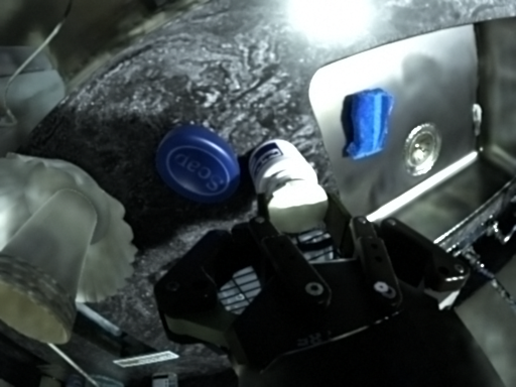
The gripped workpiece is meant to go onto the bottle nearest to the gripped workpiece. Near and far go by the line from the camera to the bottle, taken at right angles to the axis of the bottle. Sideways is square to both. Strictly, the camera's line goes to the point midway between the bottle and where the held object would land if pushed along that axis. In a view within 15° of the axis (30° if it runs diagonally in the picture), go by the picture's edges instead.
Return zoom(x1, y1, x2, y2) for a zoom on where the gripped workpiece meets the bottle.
zoom(240, 140, 350, 250)
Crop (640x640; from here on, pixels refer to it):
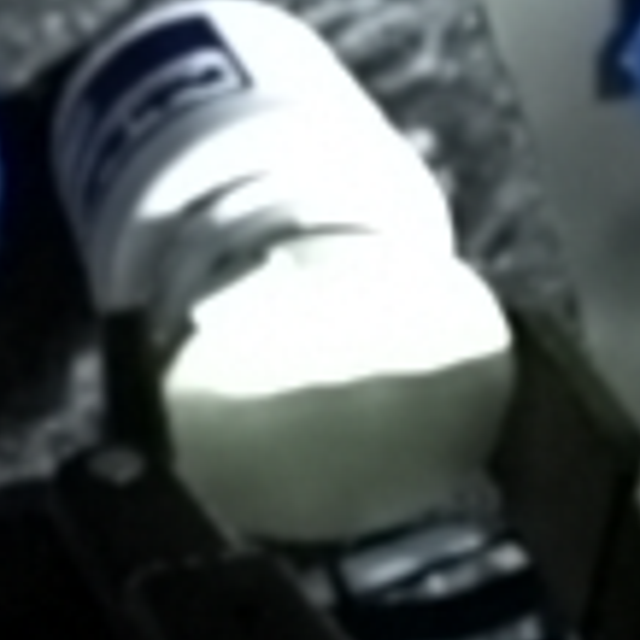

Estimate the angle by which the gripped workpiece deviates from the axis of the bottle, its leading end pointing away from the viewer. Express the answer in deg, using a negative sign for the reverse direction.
-3

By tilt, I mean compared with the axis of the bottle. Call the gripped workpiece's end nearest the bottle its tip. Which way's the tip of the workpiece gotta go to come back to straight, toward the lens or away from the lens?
Away

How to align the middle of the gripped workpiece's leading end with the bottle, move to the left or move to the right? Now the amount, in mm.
0 mm

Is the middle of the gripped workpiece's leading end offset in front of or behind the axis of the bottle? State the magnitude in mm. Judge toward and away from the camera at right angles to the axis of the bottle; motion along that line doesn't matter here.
0 mm

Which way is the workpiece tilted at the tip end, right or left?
Right

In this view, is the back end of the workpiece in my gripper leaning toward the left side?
Yes

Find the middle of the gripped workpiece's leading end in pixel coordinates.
[328, 376]

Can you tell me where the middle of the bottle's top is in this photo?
[313, 342]

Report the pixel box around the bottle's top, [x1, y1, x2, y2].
[168, 210, 451, 460]

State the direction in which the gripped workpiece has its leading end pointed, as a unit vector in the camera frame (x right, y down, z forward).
[-0.03, -0.64, 0.77]

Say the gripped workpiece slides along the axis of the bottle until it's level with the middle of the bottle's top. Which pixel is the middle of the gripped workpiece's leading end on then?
[309, 341]

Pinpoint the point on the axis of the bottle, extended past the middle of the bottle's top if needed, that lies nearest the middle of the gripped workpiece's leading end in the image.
[332, 377]
